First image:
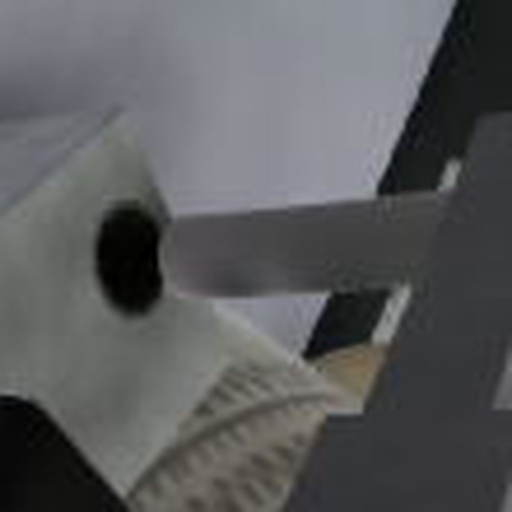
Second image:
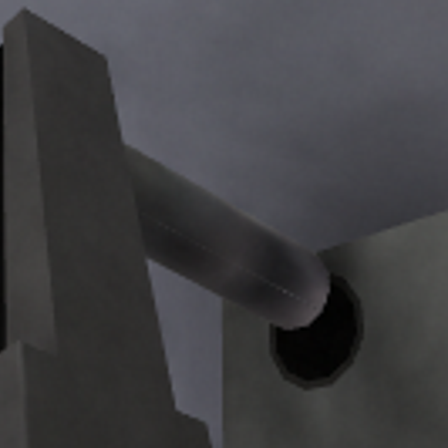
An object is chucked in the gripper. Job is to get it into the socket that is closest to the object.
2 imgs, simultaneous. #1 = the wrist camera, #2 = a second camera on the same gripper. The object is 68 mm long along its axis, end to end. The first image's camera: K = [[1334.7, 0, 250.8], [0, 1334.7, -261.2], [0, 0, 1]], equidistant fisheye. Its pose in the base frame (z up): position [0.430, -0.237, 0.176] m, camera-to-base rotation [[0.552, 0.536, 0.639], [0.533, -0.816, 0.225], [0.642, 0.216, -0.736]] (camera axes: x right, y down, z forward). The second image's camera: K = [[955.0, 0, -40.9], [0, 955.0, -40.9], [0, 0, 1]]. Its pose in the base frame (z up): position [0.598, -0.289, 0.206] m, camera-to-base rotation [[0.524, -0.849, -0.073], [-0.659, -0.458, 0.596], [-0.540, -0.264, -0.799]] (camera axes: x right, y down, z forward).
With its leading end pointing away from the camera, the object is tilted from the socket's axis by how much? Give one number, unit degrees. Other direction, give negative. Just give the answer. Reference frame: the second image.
0.4

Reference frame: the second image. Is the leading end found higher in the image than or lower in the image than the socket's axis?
Higher

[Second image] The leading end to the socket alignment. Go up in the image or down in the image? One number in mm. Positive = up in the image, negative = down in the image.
-4

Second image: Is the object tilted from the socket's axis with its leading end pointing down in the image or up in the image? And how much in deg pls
Down, 1.2°

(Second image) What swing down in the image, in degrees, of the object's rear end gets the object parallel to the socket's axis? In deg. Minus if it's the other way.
1.2
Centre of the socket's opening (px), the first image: [132, 259]
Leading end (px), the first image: [179, 258]
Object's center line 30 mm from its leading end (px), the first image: [375, 243]
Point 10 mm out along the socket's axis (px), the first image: [191, 255]
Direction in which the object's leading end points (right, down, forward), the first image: [-0.84, 0.26, 0.47]
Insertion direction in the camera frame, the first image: [-0.83, 0.27, 0.49]
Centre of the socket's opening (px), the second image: [314, 328]
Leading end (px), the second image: [299, 291]
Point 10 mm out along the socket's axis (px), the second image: [265, 304]
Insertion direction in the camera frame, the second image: [0.82, 0.47, 0.33]
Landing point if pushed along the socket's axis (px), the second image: [324, 304]
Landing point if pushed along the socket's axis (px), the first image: [149, 260]

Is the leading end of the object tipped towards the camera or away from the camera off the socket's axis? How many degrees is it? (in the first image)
Towards, 1.2°
